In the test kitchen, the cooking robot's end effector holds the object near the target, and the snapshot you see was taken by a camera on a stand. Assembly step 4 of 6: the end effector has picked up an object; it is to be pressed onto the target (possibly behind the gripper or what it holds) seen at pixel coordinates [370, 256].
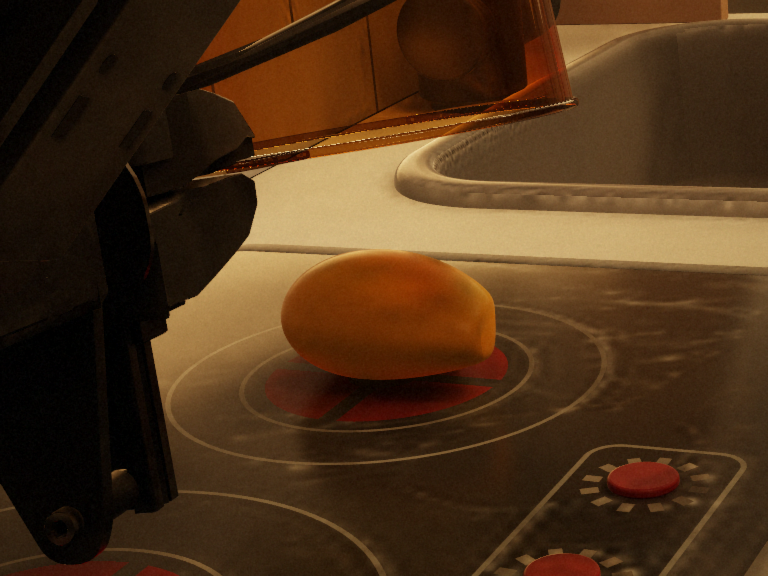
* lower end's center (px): (364, 139)
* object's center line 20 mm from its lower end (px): (347, 38)
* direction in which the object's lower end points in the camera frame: [0.16, 0.98, 0.12]
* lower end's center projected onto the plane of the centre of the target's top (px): (377, 261)
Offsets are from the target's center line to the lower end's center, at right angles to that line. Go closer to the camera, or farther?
Farther.
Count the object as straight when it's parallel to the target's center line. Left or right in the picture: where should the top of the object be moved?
Right
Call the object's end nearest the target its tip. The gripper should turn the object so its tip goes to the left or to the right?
So the tip goes to the left.
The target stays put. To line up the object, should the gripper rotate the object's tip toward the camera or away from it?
Rotate the tip 11° away from the camera.
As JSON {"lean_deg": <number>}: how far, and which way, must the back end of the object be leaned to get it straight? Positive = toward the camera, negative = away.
{"lean_deg": 11}
